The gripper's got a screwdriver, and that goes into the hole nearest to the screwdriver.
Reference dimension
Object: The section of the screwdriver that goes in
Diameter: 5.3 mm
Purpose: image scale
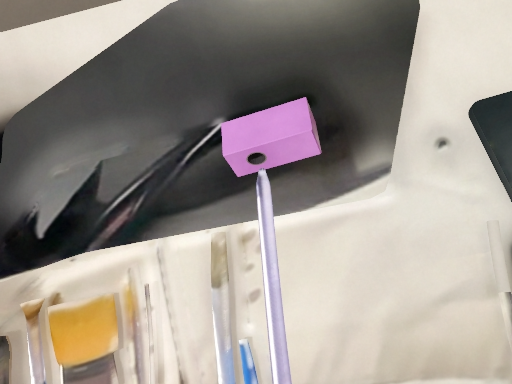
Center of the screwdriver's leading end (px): (261, 169)
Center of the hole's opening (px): (256, 158)
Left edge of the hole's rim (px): (247, 159)
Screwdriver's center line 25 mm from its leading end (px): (267, 229)
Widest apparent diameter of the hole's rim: 18 px
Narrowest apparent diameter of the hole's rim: 11 px
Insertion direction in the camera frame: [-0.08, -0.82, 0.56]
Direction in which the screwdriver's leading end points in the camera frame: [-0.07, -0.83, 0.55]
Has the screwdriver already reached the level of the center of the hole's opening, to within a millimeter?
No
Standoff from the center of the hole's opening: 4 mm
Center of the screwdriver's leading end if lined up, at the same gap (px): (257, 167)
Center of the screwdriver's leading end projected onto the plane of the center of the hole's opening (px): (260, 161)
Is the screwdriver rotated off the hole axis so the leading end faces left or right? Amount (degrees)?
1° right
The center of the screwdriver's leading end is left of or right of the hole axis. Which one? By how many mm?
2 mm right
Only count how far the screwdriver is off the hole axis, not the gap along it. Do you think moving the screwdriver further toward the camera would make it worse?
No
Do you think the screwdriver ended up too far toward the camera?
No
